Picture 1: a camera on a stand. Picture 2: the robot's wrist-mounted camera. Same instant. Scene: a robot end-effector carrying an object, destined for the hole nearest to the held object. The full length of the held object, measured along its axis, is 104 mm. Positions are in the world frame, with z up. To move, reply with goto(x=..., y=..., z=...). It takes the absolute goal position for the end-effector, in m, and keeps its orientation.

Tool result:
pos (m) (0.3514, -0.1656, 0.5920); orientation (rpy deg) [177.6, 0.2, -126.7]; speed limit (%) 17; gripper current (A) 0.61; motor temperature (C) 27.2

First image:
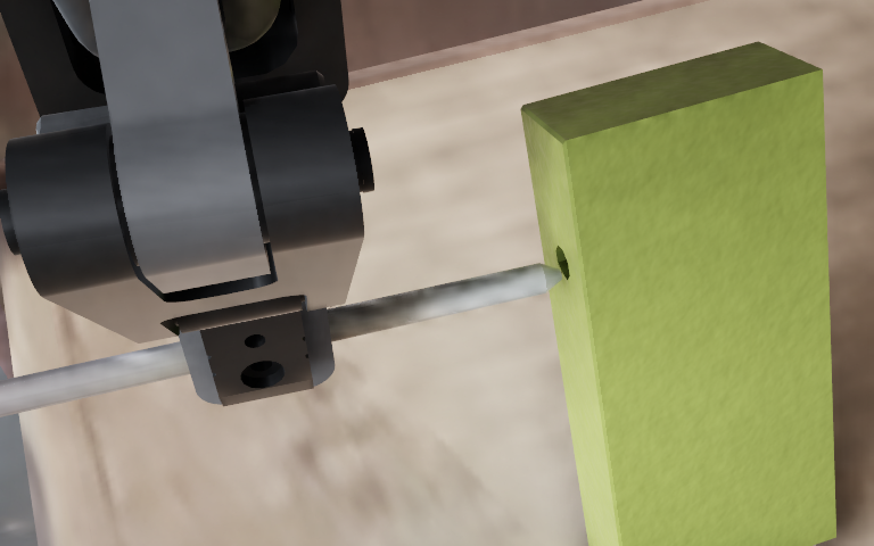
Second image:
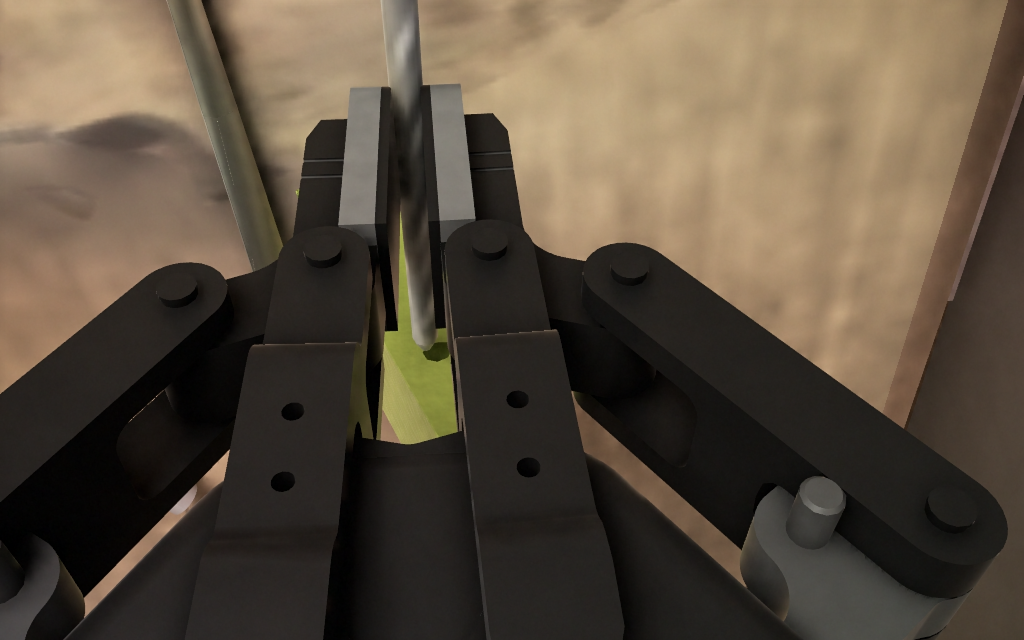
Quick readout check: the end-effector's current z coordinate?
0.5920 m
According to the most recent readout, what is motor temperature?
27.2 C
